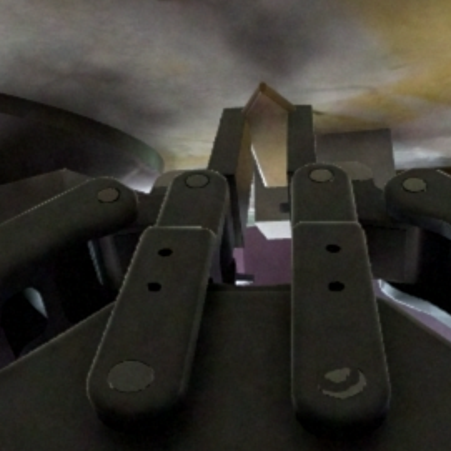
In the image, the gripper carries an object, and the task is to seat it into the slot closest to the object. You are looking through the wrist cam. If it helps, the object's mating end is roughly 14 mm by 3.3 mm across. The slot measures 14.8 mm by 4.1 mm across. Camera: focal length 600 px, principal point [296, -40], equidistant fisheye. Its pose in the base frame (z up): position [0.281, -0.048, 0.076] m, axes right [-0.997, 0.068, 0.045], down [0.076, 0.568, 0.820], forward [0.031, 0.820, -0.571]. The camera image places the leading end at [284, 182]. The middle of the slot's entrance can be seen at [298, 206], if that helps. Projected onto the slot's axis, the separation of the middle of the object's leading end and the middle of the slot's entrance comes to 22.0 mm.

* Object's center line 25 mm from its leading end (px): [278, 158]
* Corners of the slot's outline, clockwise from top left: [278, 202], [317, 200], [317, 210], [279, 213]
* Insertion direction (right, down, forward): [0.07, 0.57, 0.82]
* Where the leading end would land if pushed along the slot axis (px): [289, 195]
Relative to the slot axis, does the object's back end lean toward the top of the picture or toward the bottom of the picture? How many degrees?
5° up
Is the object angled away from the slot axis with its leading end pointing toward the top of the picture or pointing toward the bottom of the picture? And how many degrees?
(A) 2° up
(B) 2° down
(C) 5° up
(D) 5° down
D
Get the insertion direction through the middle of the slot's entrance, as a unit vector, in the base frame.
[0.00, 1.00, 0.00]
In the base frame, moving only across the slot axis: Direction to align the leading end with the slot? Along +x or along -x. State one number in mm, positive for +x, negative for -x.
-3
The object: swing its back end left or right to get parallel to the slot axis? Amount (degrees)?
1° left
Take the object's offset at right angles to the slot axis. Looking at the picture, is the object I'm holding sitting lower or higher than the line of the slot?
higher
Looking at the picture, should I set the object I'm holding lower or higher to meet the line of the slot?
lower
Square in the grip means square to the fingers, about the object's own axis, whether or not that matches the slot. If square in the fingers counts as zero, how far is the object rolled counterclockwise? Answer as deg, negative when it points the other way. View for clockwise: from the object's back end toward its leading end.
0
